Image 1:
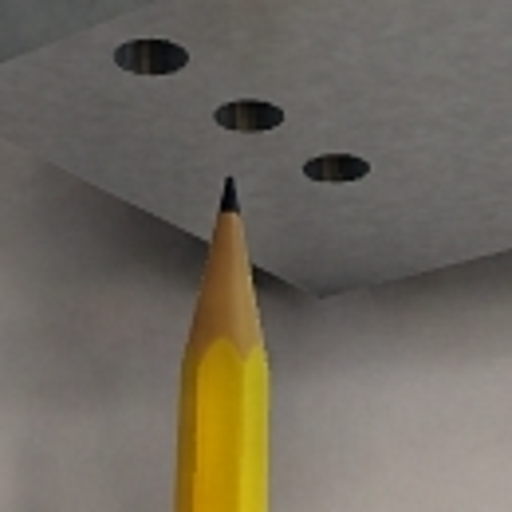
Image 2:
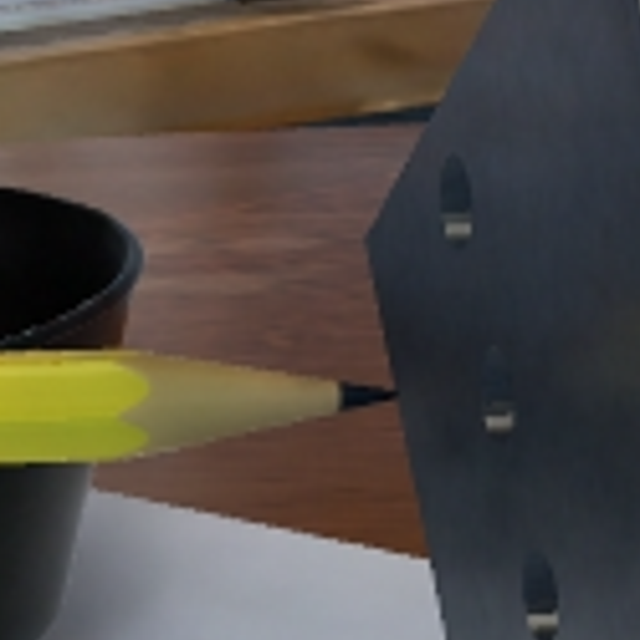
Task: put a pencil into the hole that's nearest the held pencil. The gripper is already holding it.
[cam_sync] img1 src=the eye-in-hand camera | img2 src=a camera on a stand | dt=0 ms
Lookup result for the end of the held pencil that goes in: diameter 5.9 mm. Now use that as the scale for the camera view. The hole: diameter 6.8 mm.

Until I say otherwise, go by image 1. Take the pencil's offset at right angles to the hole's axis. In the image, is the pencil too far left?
Yes
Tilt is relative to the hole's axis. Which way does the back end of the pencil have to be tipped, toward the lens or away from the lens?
Away from the lens
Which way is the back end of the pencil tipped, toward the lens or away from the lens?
Toward the lens
